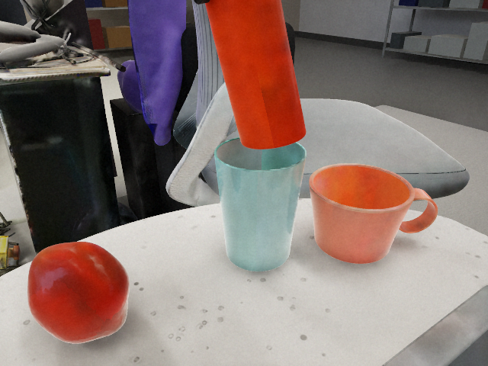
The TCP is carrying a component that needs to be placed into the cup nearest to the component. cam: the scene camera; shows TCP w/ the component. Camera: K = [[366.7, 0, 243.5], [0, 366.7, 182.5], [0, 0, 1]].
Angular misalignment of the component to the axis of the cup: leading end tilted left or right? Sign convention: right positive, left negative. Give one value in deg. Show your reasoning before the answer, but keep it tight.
Leading end at (273, 138)
50 mm back along its center line: (257, 36)
If it were straight, that would be at (277, 35)
The difference has a component of 19.3 px left
At about 2.18 px/mm, that's 19.3 / 2.18 = 8.9 mm
Its upper end leans asin(8.9 / 50) = 10° that way, so its leading end points right
Answer: 10
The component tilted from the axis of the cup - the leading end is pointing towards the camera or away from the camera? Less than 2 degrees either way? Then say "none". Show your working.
If it were straight, the component would be seen about 69° from end-on
It's seen about 73° from end-on
Its upper end leans 73 - 69 = 4° away from the camera, so its leading end points towards the camera
Answer: Towards
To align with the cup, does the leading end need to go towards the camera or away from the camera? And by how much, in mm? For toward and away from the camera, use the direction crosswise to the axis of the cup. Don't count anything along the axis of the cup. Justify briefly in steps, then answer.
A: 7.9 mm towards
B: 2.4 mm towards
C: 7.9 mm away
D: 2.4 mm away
Leading end at (273, 138), cup at (260, 151)
Gap along the axis ≈ 6.2 mm
Pushed straight in, it lands at (273, 149)
Its miss has a component of 1.8 px away from the camera
Scale that way ≈ 0.75 px/mm
Offset = 1.8 / 0.75 = 2.4 mm
Answer: B
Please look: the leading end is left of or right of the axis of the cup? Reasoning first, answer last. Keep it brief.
Leading end at (273, 138), cup at (260, 151)
Gap along the axis ≈ 6.2 mm
Pushed straight in, it lands at (273, 149)
Its miss has a component of 12.7 px right
Scale that way ≈ 1.91 px/mm
Offset = 12.7 / 1.91 = 6.6 mm
Answer: Right
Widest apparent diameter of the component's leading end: 66 px
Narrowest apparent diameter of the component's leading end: 19 px
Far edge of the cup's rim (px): (261, 135)
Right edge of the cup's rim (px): (305, 152)
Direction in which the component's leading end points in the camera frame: [0.18, 0.90, 0.39]
